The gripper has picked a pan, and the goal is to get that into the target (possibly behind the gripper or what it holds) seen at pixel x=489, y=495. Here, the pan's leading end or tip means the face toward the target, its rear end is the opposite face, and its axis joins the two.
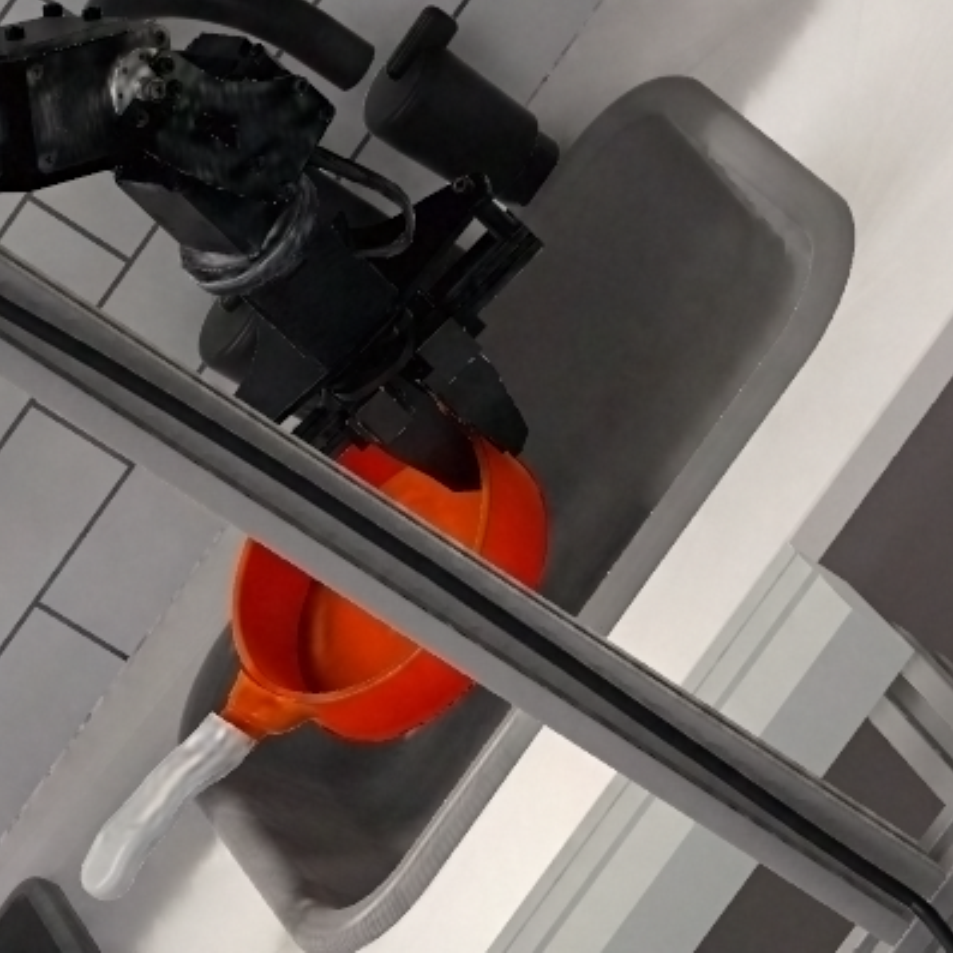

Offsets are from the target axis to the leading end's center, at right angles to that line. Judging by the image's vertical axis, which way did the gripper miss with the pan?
Down

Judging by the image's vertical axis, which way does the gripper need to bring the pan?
Up

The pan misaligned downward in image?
Yes

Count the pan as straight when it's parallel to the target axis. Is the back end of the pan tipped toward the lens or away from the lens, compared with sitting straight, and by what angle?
Toward the lens, 12.6°

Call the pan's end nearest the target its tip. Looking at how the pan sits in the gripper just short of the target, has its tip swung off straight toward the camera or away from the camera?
Its tip has swung 12.6° away from the camera.

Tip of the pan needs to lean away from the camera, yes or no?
No

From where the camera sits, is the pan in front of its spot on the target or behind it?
in front
